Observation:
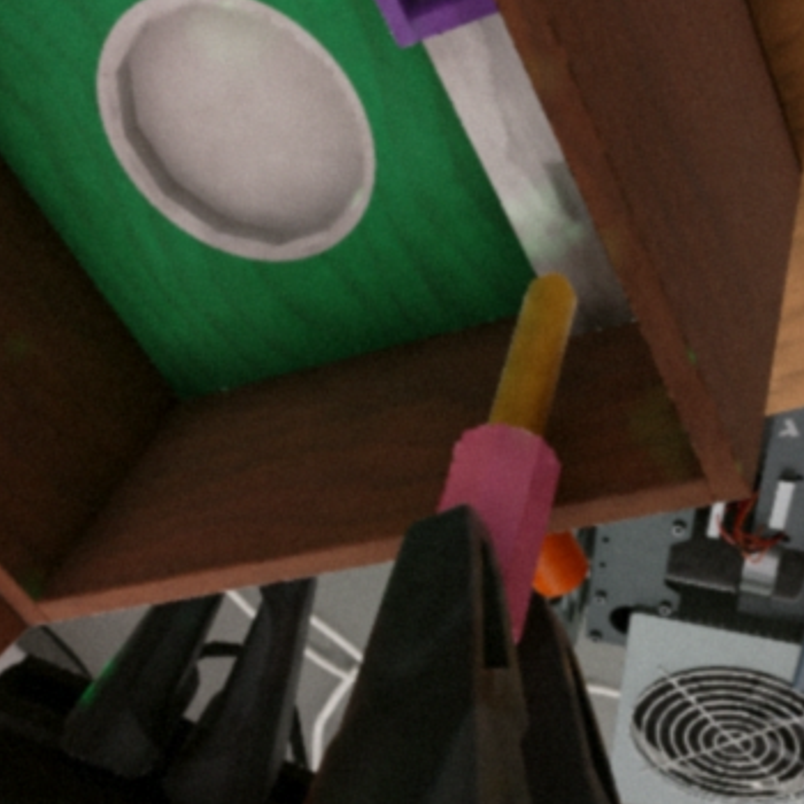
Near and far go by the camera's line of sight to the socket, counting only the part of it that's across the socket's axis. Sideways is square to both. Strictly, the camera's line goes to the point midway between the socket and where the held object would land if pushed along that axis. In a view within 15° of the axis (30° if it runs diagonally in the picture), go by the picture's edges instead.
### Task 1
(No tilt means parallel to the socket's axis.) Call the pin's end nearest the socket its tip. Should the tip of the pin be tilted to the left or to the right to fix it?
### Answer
The tip should be tilted to the right.
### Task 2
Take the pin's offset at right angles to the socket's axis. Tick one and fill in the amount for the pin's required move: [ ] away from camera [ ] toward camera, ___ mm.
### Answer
Toward camera, 10 mm
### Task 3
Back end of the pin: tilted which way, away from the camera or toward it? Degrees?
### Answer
Away from the camera, 7°
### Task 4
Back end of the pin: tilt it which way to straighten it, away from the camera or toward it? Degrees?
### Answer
Toward the camera, 7°
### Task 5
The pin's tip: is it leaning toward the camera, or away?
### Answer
toward
